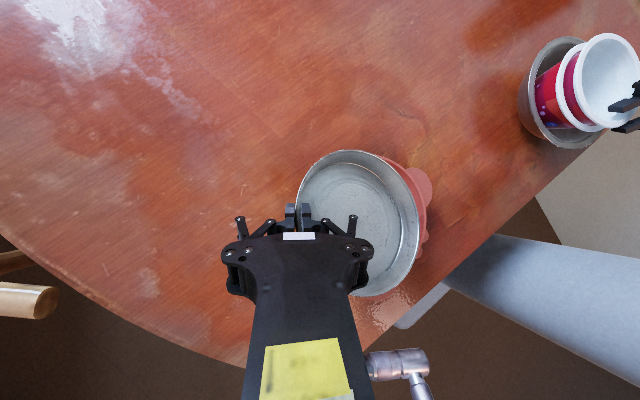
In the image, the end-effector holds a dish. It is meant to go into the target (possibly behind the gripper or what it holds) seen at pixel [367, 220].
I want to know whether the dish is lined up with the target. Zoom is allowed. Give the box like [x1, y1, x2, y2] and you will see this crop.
[150, 0, 480, 330]
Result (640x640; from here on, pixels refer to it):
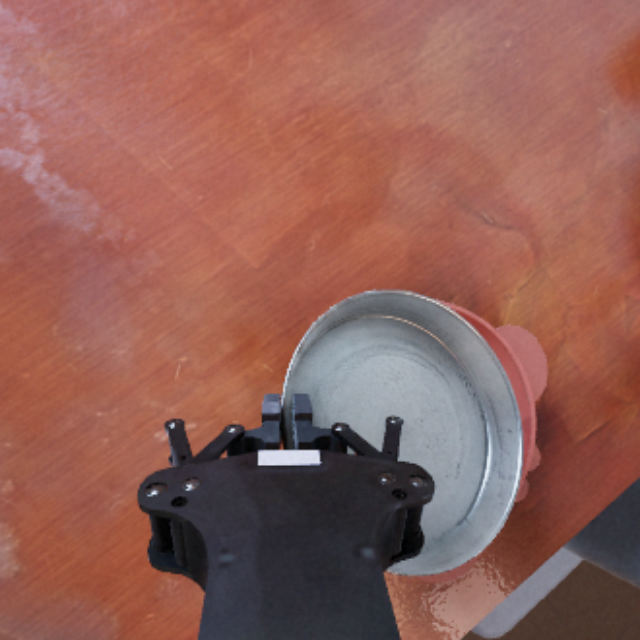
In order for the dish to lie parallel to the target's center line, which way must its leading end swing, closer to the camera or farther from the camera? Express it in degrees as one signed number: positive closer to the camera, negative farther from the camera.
-8
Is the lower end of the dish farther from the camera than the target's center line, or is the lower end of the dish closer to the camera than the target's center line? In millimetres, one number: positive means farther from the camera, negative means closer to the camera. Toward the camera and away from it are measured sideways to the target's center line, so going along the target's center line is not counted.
-25.6
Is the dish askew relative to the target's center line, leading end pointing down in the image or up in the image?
down
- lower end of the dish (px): (394, 428)
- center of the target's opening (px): (421, 428)
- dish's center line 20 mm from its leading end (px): (416, 423)
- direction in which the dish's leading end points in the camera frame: [-0.41, 0.22, 0.89]
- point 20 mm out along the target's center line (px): (435, 432)
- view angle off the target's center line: 25°
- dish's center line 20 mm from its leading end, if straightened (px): (409, 433)
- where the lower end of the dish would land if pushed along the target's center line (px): (380, 423)
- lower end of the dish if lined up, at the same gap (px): (439, 433)
